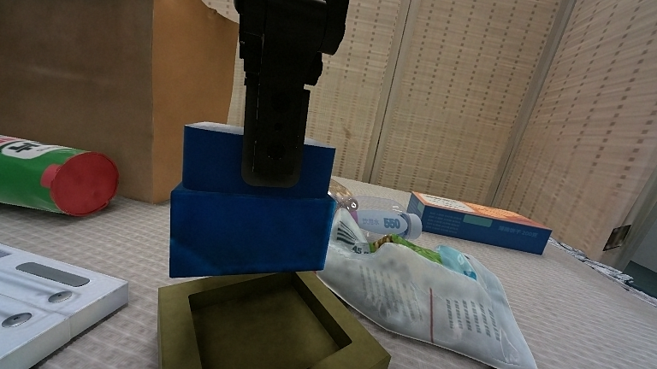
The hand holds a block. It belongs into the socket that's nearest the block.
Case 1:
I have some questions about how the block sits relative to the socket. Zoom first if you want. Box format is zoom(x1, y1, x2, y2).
zoom(190, 79, 480, 369)
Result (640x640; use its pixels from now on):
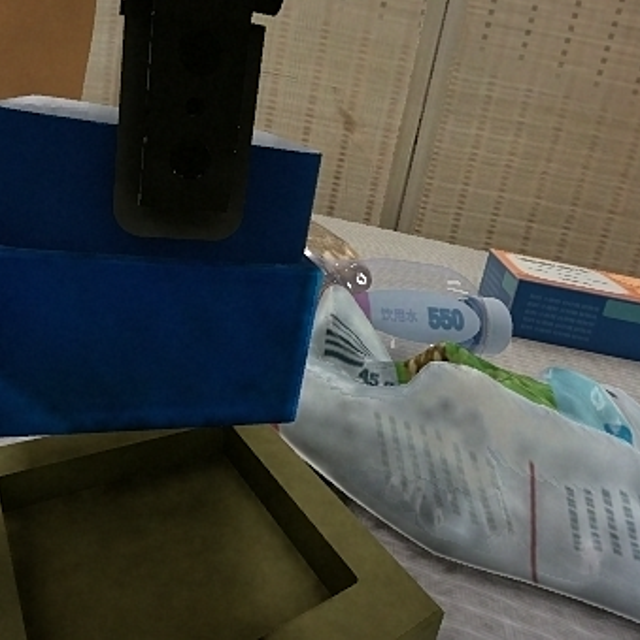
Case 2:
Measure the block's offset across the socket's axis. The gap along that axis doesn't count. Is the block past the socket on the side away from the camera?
Yes
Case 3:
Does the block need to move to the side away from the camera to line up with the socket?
No
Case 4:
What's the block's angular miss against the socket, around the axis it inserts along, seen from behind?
17.6 degrees clockwise
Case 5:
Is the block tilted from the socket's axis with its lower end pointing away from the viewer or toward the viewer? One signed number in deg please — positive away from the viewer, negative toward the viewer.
0.0
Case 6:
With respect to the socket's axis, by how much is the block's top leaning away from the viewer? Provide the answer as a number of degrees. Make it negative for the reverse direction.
0.0
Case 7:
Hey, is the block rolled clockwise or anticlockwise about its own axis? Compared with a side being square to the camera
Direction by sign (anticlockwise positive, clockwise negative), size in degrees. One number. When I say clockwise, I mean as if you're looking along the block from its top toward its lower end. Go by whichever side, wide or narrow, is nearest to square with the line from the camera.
4.2
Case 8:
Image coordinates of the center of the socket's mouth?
(171, 527)
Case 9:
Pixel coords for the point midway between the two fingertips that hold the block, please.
(166, 184)
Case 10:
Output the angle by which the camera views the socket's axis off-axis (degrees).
45.9°
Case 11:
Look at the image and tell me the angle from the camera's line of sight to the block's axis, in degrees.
62.0°
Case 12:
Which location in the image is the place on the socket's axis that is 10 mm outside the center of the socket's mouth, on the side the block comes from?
(176, 492)
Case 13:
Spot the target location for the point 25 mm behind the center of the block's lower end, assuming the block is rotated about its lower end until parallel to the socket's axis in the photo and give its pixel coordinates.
(151, 259)
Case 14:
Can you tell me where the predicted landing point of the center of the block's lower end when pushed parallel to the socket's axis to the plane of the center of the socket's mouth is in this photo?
(125, 469)
